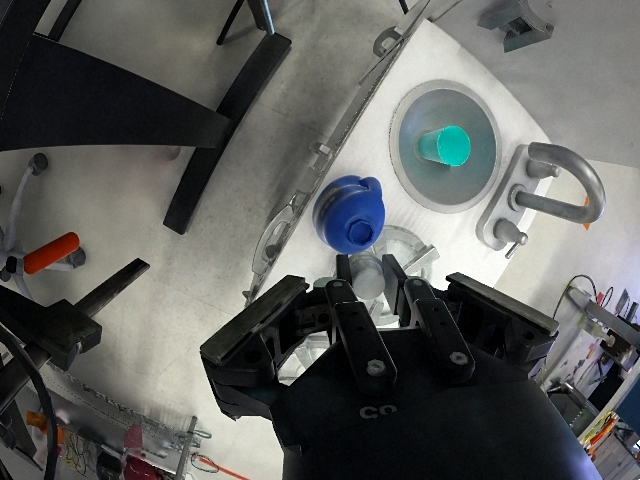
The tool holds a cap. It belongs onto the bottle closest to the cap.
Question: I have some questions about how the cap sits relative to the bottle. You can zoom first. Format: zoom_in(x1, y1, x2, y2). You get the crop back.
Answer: zoom_in(310, 200, 420, 310)
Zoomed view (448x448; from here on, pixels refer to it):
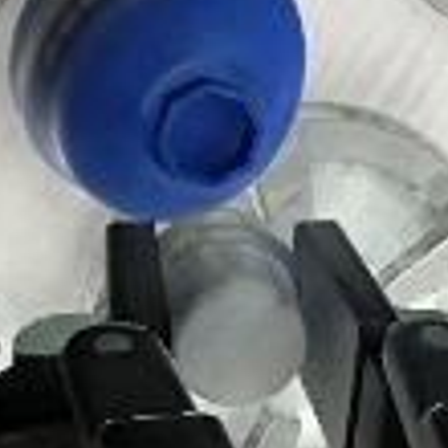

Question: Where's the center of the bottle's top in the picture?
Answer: (212, 137)

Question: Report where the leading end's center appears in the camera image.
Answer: (216, 279)

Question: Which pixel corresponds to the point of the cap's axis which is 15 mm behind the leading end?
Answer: (232, 322)

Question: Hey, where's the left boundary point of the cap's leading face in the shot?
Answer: (137, 280)

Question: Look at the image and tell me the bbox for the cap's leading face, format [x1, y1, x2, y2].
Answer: [137, 206, 294, 348]

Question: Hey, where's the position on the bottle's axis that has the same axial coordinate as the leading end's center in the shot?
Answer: (260, 193)

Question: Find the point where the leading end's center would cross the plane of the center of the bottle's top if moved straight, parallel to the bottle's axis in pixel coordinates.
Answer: (175, 212)

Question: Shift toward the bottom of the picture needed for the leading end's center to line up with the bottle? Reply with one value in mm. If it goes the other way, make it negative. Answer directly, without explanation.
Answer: -13.9

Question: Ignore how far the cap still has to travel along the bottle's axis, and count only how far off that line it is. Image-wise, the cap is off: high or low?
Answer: Low

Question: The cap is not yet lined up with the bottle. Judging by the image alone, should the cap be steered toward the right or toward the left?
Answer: Toward the right

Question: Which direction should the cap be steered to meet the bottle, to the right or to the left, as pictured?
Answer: It should be steered to the right.

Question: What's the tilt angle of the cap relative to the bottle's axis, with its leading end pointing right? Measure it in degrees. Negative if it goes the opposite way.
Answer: 5

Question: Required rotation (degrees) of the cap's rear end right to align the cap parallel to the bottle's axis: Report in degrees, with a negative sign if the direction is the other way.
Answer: 5
